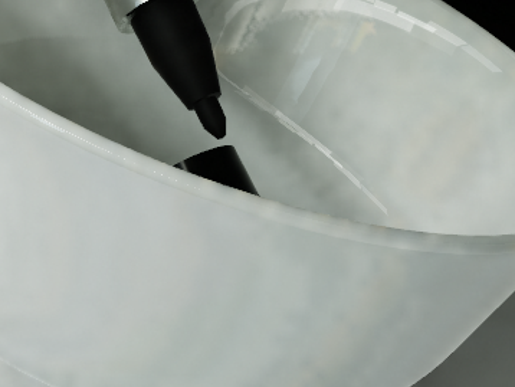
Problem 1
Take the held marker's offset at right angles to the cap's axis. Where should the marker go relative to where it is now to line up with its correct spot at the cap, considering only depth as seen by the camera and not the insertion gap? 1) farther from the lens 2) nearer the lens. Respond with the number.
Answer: 1
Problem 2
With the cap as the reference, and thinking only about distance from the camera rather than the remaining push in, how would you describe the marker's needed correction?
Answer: Further from the camera
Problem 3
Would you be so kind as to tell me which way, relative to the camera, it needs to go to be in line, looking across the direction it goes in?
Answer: Away from the camera
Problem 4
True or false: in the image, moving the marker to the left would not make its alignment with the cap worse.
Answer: True
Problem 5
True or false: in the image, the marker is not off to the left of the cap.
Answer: True
